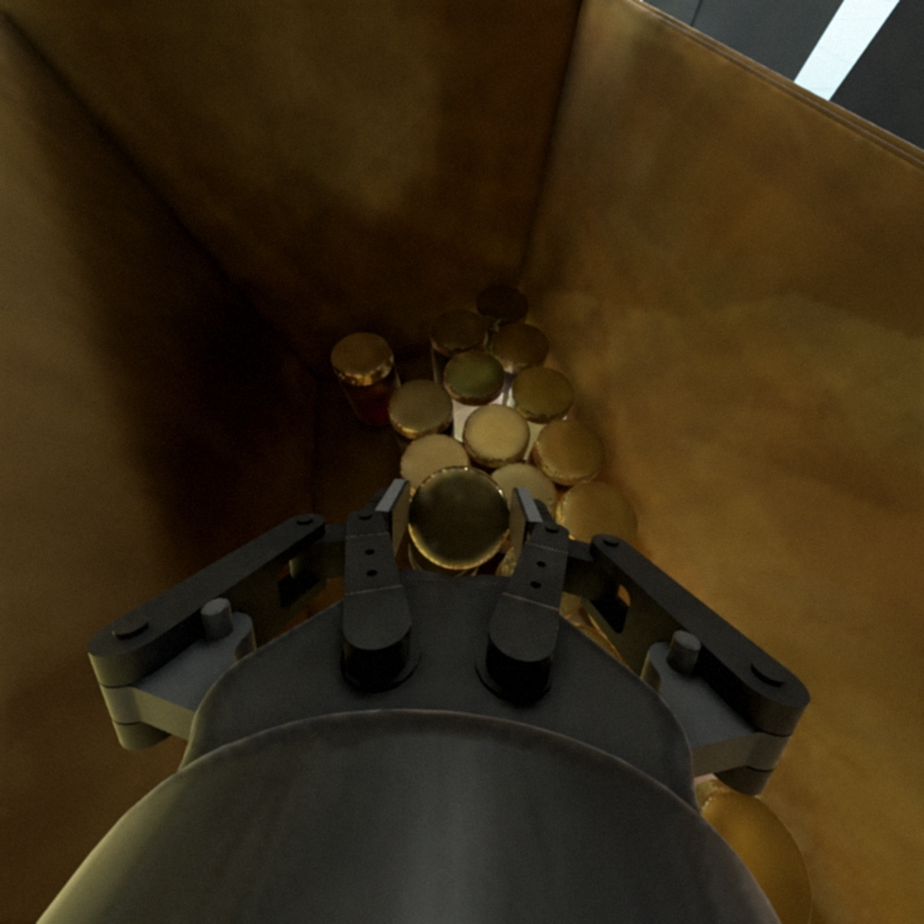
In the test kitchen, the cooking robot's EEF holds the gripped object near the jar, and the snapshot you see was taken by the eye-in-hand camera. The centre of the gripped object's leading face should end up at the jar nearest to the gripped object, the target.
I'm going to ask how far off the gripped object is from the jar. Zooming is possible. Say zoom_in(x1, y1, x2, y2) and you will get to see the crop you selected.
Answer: zoom_in(330, 440, 510, 620)
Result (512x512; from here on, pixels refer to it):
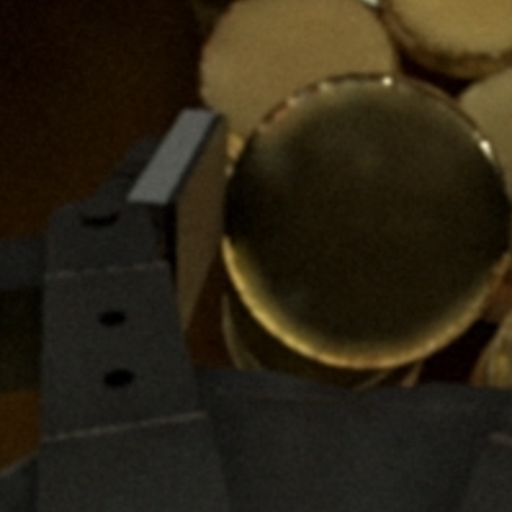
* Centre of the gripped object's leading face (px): [367, 213]
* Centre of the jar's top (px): [324, 284]
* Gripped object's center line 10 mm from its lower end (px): [366, 220]
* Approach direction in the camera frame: [0.00, 0.44, 0.90]
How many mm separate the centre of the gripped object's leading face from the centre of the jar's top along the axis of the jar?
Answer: Hard to tell when looking along the axis: roughly 41 to 63 mm. A look from the side would settle it.
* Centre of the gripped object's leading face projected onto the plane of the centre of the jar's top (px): [368, 270]
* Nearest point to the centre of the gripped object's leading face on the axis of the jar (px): [313, 230]
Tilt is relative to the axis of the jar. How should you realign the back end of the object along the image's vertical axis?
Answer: Tilt it up
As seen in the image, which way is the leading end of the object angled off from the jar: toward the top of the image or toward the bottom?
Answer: top
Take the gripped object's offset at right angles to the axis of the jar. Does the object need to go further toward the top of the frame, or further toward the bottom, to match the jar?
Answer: Further toward the bottom
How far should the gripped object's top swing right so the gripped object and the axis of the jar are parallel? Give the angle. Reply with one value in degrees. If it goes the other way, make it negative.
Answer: 0.3
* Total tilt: 23.8 deg
